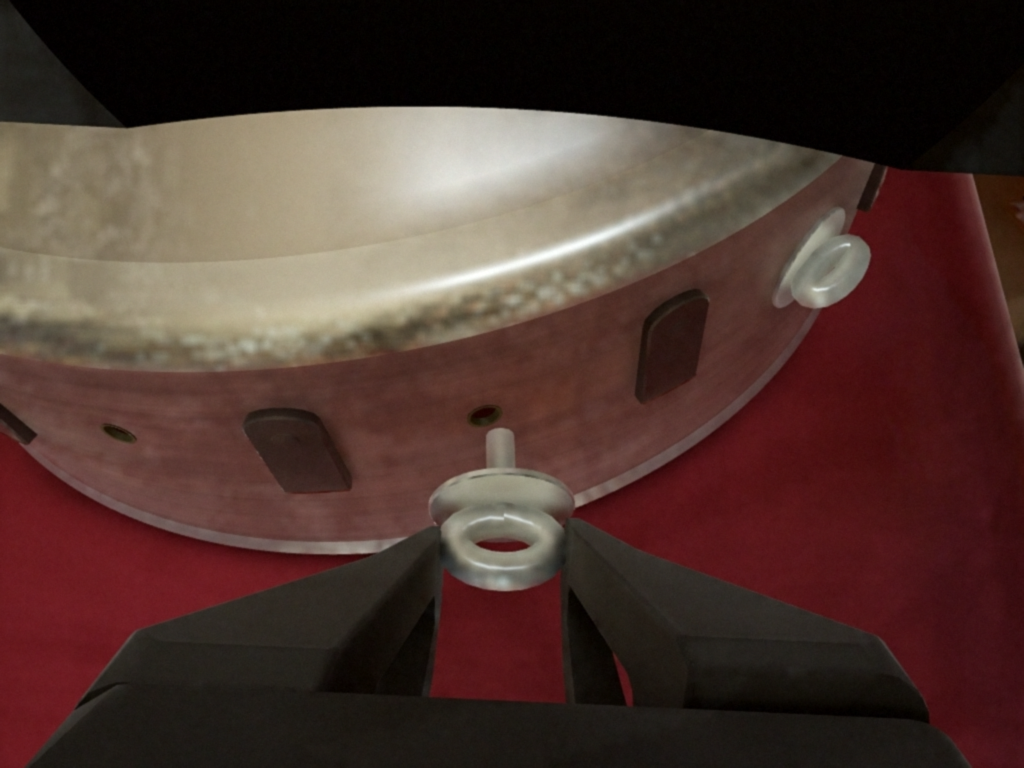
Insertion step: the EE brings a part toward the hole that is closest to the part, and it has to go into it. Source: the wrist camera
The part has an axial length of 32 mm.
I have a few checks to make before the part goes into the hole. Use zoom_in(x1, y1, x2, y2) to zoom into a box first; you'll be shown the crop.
zoom_in(320, 320, 630, 630)
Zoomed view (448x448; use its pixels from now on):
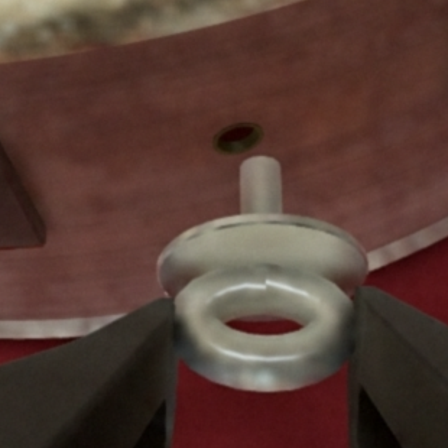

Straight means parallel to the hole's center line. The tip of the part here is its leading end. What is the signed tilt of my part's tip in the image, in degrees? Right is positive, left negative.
12°

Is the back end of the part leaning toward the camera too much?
Yes

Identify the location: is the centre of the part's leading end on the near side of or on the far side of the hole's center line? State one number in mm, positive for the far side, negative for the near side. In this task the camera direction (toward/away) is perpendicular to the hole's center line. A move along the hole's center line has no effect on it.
-7.8

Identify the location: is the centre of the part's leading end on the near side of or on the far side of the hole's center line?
near side
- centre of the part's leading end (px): [260, 167]
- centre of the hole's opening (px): [238, 140]
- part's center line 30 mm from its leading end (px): [265, 376]
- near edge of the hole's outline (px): [235, 129]
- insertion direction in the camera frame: [-0.25, -0.79, 0.57]
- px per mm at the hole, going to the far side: 3.6
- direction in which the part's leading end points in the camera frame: [-0.03, -0.80, 0.60]
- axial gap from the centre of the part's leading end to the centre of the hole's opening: 10.3 mm
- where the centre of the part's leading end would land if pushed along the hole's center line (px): [243, 108]
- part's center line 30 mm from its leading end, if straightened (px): [320, 371]
